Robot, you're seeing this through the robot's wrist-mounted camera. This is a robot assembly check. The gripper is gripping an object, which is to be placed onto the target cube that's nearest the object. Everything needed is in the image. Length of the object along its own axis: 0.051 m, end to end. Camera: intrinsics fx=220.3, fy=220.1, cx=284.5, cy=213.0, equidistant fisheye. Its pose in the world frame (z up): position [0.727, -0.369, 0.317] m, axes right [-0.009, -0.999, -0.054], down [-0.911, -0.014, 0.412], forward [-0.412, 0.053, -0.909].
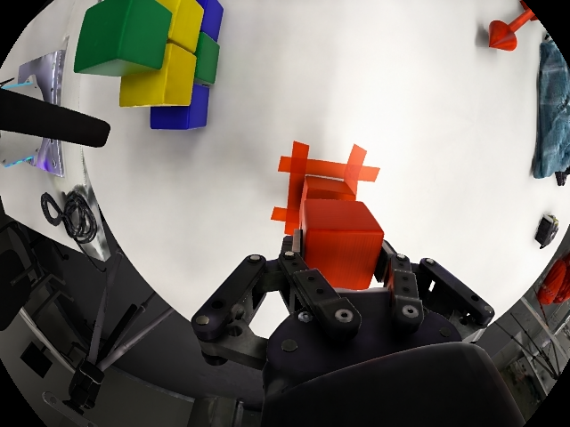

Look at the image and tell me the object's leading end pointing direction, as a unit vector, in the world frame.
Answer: [0.01, 0.00, -1.00]
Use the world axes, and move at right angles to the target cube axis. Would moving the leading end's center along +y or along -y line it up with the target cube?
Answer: -y
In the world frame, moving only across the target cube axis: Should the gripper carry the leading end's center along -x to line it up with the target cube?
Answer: yes
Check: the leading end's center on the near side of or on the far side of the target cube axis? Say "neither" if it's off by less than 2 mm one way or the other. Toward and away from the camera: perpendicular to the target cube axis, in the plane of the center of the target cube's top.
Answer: near side
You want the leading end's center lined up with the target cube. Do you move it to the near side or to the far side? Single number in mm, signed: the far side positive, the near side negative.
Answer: 5.6
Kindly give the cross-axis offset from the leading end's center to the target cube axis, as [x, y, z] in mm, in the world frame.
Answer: [-5.3, -1.7, 0.0]
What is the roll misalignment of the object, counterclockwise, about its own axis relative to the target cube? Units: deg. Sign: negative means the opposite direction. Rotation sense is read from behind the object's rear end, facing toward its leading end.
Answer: 7
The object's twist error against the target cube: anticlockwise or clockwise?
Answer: The twist error is anticlockwise.
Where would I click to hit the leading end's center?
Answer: [331, 227]
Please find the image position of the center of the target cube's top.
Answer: [327, 214]
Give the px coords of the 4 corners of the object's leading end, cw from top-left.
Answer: [303, 197], [364, 200], [354, 252], [300, 251]
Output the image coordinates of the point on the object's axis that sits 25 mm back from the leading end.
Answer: [335, 243]
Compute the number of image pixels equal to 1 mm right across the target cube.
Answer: 1.0
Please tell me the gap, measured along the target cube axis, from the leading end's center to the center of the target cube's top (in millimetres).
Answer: 36.5
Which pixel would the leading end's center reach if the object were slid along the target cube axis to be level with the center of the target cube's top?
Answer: [326, 209]
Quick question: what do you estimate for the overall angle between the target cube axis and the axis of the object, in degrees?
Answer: 1
